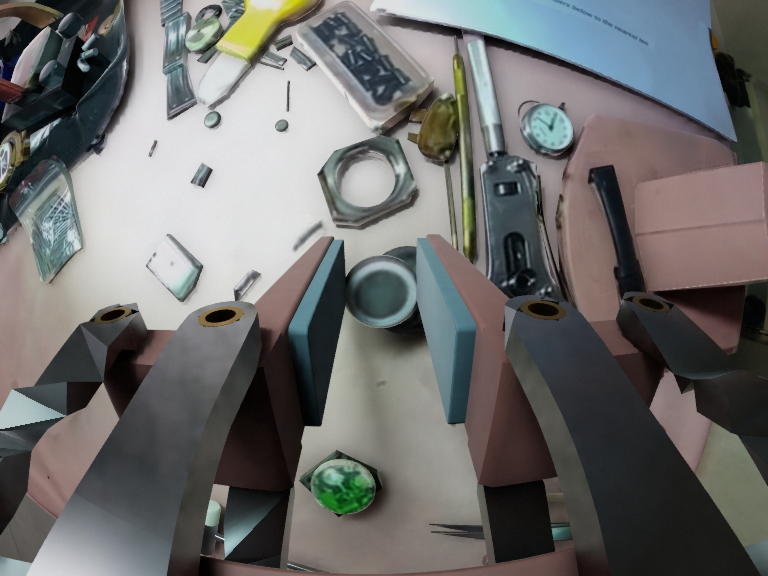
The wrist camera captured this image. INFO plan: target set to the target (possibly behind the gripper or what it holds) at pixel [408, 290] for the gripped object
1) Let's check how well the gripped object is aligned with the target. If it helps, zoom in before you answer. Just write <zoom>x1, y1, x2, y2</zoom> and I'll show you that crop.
<zoom>260, 190, 510, 440</zoom>
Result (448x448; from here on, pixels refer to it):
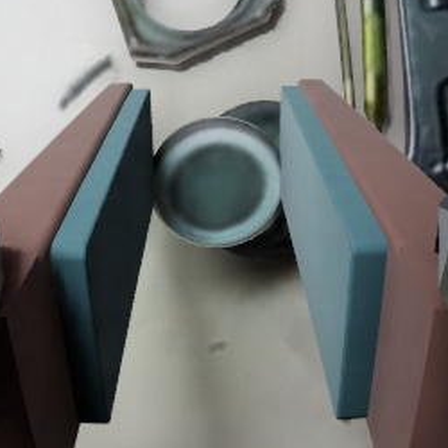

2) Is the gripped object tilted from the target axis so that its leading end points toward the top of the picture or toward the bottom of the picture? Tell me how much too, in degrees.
Hard to tell from this view: probably between 43° up and 14° up. I'd look again from closer, or from another side.

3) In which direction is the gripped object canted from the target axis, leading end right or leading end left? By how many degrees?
Hard to tell from this view: somewhere between 9° left and 20° right. A closer look or another angle would help.

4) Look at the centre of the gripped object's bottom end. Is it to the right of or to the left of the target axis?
Left
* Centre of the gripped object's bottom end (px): (217, 181)
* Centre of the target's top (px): (265, 180)
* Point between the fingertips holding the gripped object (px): (216, 145)
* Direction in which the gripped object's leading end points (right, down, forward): [-0.02, -0.34, 0.94]
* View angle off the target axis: 4°

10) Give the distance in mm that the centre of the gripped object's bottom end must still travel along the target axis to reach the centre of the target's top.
Can't tell exactly from nearly end-on: roughly 11 to 25 mm. A side view would help.
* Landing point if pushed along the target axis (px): (218, 181)
